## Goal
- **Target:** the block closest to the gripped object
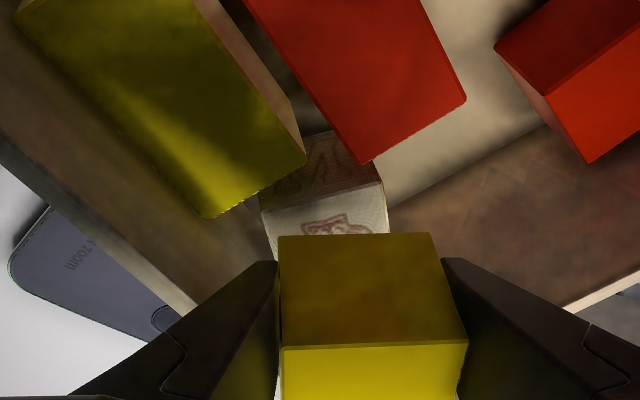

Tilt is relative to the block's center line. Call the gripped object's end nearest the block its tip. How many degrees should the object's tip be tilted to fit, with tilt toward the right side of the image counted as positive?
-5°
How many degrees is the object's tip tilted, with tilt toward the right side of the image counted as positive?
5°
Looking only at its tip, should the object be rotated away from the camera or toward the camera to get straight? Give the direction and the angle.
Toward the camera, 3°
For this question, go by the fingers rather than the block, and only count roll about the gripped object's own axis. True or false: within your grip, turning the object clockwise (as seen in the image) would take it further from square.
True
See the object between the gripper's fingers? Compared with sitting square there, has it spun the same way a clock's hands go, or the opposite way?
It has spun the same way as a clock's hands, by 2°.
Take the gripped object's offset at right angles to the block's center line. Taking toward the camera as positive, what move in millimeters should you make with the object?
-10 mm
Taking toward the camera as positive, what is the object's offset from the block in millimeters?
10 mm
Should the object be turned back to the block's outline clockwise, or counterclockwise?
counterclockwise
